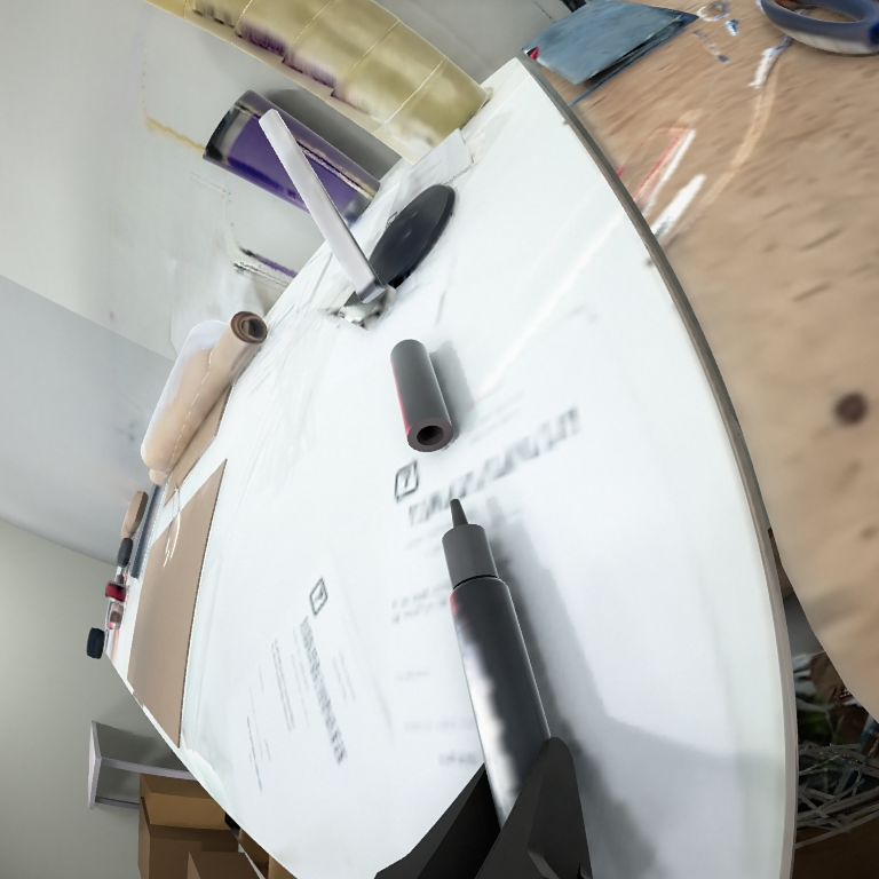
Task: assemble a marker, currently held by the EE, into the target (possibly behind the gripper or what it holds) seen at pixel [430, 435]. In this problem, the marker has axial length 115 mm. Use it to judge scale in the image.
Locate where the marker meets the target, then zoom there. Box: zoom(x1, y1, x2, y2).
zoom(330, 360, 600, 630)
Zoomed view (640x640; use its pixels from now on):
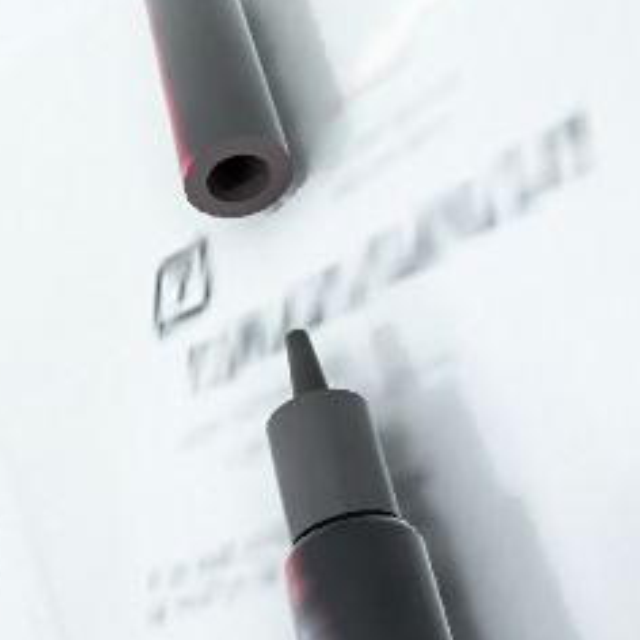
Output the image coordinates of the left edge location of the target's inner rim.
[206, 187]
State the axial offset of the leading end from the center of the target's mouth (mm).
28.8
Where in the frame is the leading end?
[296, 334]
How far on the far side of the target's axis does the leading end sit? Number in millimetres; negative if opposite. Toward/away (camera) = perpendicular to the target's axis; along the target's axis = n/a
-2.0
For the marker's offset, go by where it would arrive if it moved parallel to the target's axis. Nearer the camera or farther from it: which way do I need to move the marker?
Farther from it.
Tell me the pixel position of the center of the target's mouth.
[238, 178]
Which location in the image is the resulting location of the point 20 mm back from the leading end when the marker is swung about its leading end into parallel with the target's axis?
[338, 482]
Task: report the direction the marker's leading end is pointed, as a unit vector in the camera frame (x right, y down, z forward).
[-0.17, -0.67, 0.72]
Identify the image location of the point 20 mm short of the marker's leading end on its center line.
[332, 479]
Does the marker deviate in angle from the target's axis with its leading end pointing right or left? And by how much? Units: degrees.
1 degree right
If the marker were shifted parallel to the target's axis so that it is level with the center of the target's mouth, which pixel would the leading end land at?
[248, 165]
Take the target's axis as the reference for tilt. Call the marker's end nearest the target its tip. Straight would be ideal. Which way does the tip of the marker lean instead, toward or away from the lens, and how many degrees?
Away from the lens, 3°
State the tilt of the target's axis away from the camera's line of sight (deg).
46
